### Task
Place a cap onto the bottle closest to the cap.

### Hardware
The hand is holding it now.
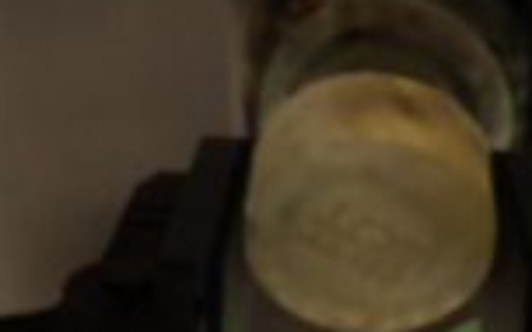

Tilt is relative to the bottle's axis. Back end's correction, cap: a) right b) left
b

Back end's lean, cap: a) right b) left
a

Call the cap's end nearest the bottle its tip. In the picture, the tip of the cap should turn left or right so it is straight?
right

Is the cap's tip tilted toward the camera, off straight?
Yes.

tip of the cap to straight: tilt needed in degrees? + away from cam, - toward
+13.9°

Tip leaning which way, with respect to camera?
Toward the camera.
